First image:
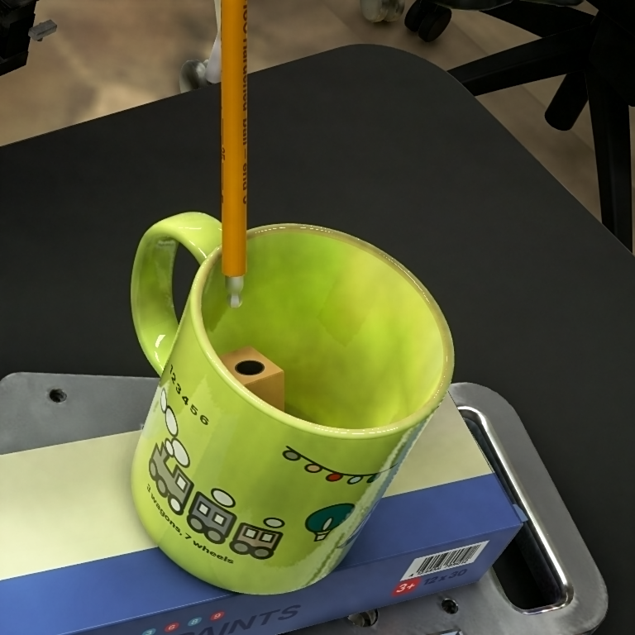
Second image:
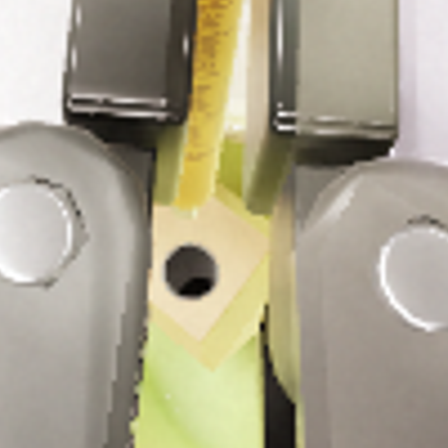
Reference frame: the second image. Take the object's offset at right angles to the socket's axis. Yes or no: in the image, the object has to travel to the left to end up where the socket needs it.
Yes
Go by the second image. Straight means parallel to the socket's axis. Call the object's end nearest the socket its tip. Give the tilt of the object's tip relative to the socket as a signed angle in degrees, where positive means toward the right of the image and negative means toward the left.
-6°
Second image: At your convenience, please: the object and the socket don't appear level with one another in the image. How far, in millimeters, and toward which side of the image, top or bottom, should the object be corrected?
Toward the bottom, 5.0 mm
